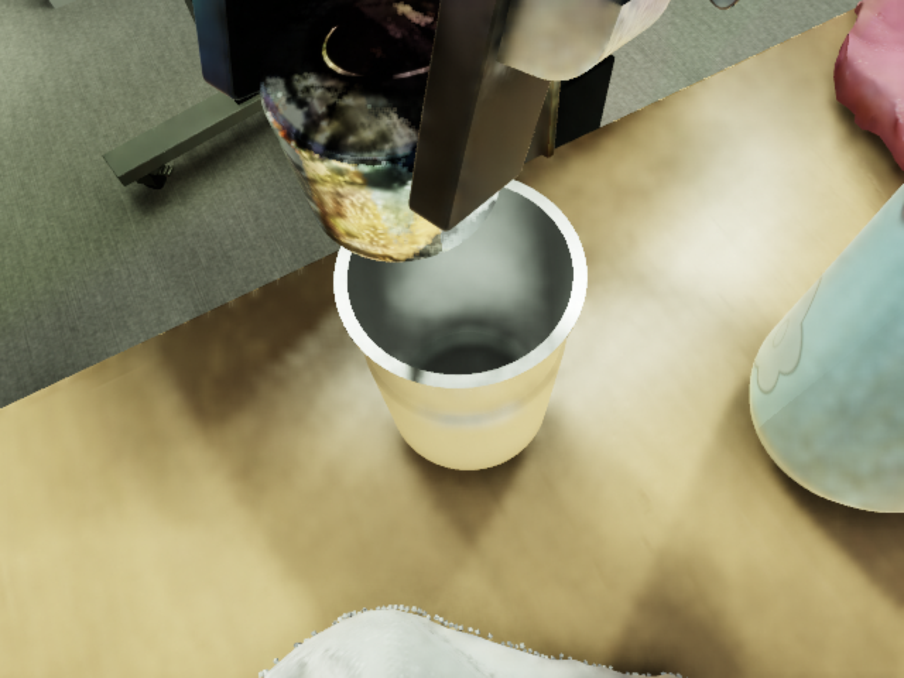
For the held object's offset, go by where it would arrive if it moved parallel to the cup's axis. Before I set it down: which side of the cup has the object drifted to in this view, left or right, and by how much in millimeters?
Left, 9 millimeters
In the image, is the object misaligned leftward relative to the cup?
Yes
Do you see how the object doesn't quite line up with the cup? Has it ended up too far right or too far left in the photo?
It's ended up too far left.
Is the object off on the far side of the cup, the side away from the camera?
Yes
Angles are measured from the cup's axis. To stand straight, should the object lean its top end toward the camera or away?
away
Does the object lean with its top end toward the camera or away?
toward
